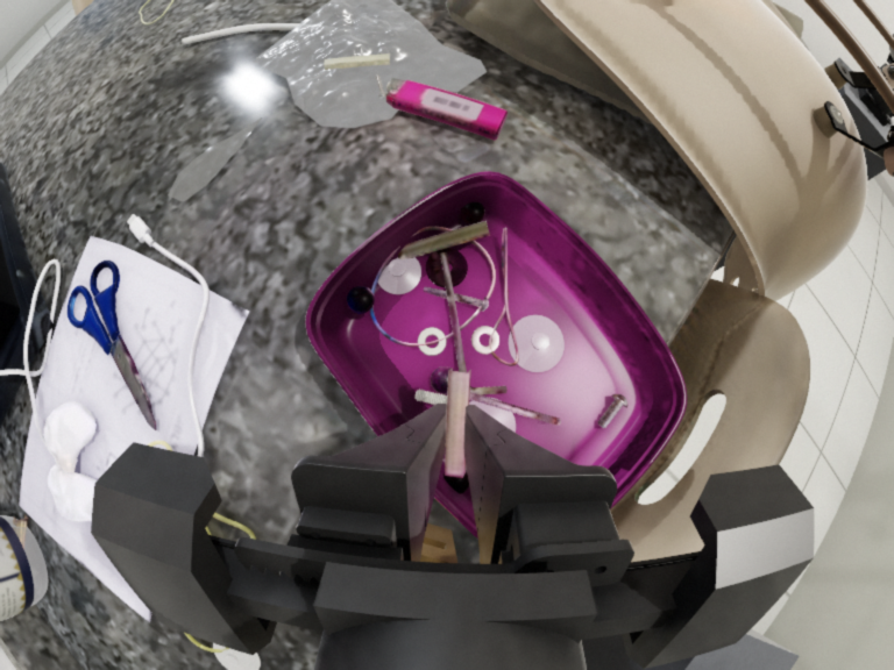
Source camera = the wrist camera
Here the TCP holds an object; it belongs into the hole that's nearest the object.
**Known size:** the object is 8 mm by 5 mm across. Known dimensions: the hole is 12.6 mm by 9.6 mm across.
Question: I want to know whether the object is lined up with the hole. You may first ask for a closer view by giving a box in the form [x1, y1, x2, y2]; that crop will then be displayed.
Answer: [350, 430, 550, 630]
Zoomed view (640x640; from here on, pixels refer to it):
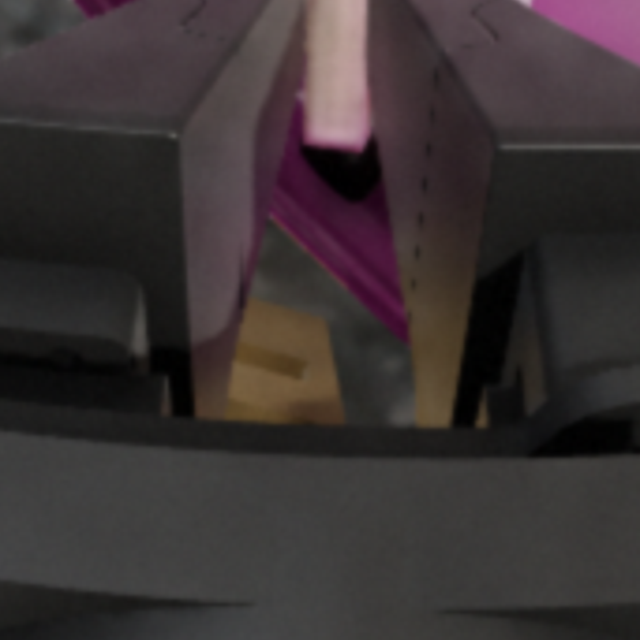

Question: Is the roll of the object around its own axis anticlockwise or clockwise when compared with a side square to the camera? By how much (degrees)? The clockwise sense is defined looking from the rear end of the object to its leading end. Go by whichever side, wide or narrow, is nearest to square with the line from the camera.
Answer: Hard to tell from this view: probably between 20° clockwise and 9° anticlockwise. I'd look again from closer, or from another side.

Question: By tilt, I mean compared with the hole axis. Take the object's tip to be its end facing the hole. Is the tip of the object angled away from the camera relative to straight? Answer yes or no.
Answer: yes

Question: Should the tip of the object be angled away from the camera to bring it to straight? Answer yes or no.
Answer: no

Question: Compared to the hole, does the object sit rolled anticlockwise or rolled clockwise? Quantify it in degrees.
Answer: Can't tell exactly from this view: probably between 26° clockwise and 3° anticlockwise. I'd look again from closer, or from another side.

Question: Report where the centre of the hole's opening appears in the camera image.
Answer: (264, 358)

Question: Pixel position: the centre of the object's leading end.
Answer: (336, 139)

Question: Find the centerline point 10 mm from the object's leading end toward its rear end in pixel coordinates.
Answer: (339, 74)

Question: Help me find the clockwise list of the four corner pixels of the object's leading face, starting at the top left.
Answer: (312, 126), (370, 135), (361, 153), (301, 144)

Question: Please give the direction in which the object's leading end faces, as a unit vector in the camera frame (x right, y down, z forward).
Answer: [-0.03, 0.98, 0.19]

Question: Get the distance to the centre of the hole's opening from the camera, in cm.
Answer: 18.5 cm

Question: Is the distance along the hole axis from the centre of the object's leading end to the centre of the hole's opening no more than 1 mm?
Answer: no

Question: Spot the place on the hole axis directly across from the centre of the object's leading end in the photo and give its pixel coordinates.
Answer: (339, 138)

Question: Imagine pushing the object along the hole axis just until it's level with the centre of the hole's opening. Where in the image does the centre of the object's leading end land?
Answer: (260, 362)

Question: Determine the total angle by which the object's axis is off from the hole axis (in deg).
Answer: 27
